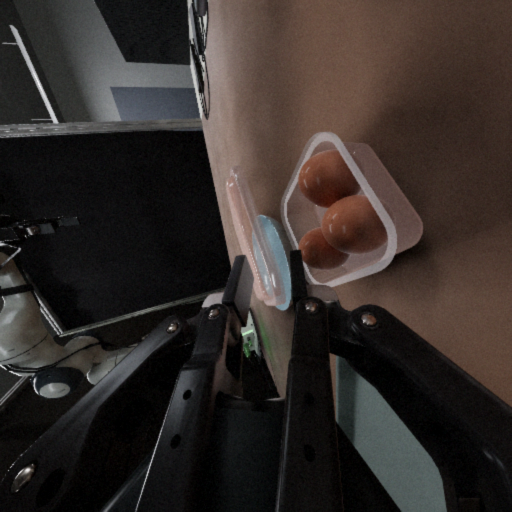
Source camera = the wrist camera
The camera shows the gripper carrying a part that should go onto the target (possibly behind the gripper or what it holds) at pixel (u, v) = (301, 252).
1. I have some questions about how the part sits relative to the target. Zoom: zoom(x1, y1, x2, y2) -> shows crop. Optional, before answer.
zoom(150, 120, 380, 350)
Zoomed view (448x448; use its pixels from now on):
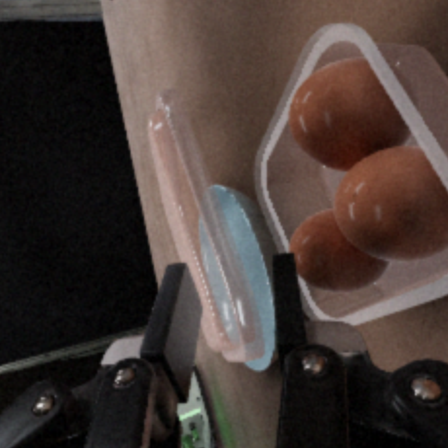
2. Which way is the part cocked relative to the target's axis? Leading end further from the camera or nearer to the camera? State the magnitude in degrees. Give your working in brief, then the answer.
If it were straight, the part would be seen about 75° from end-on
It's seen about 82° from end-on
Its back end leans 82 - 75 = 7° further from the camera, so its leading end points nearer to the camera
Final answer: 7° nearer
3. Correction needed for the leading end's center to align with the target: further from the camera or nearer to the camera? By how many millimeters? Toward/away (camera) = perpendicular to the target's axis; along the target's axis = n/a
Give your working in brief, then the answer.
Leading end at [208, 243], target at [294, 257]
Gap along the axis ≈ 35.2 mm
Pushed straight on, it lands at [278, 227]
Its miss has a component of 8.8 px further from the camera
Scale that way ≈ 1.07 px/mm
Offset = 8.8 / 1.07 = 8.2 mm
Final answer: 8.2 mm nearer
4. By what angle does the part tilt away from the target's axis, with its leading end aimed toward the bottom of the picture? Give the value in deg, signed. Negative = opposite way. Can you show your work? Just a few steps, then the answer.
Leading end at [208, 243]
10 mm back along its center line: [187, 250]
If it were straight, that would be at [187, 248]
The difference has a component of 1.4 px toward the bottom of the picture
At about 2.27 px/mm, that's 1.4 / 2.27 = 0.6 mm
Its back end leans asin(0.6 / 10) = 3° that way, so its leading end points toward the top of the picture
Final answer: -3
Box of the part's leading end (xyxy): [165, 56, 277, 359]
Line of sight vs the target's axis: 61°
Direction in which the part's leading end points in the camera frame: [0.95, -0.29, 0.11]
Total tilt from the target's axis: 9°
